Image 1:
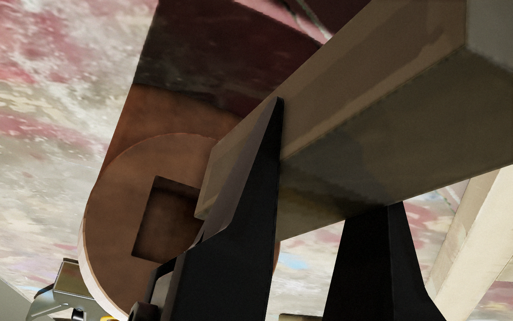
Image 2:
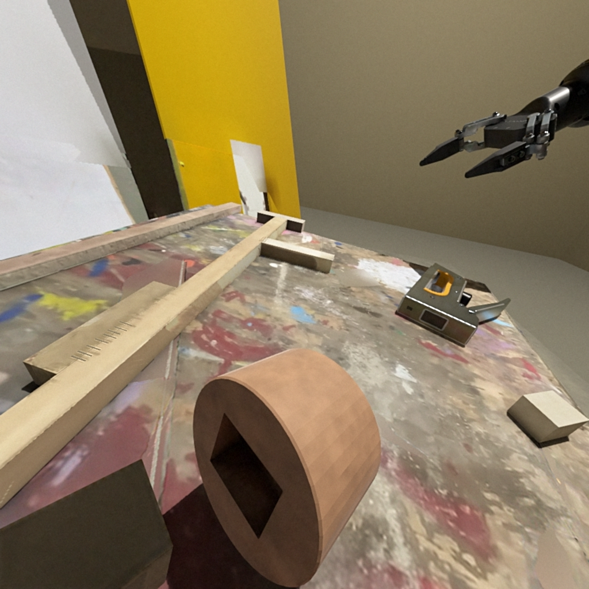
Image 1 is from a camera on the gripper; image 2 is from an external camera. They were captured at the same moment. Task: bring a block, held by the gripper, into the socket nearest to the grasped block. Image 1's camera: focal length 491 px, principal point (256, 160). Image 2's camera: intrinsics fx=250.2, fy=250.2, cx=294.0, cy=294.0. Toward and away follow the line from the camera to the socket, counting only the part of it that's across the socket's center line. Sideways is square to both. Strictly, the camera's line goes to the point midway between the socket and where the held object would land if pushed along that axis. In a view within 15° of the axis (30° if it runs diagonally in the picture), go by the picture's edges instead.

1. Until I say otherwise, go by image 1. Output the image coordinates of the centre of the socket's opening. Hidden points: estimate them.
(189, 227)
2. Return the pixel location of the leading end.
(242, 195)
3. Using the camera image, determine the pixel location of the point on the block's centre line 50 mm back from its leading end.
(359, 127)
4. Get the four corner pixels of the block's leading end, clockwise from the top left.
(211, 147), (287, 176), (274, 244), (192, 217)
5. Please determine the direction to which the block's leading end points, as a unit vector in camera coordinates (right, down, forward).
[-0.42, 0.29, 0.86]
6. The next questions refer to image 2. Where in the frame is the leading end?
(153, 517)
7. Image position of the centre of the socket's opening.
(240, 473)
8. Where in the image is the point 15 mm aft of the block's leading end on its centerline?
(77, 567)
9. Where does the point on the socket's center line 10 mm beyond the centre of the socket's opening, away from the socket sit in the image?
(210, 497)
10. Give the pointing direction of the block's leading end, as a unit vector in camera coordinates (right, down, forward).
[0.69, -0.09, 0.72]
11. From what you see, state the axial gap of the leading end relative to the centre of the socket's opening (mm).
21 mm
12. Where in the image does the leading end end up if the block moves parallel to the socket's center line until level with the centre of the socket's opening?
(222, 468)
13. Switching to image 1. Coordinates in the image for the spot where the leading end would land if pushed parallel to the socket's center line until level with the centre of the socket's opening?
(218, 211)
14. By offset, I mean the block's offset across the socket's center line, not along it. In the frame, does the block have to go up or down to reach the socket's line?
It has to go down in the frame.
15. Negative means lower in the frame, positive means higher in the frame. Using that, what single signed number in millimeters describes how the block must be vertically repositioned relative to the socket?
-5 mm
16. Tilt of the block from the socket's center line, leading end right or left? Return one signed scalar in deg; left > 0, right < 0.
+3.3
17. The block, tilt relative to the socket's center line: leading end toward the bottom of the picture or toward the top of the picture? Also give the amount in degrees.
Down, 1.2°
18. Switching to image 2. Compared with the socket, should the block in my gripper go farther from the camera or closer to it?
It should go closer to the camera.
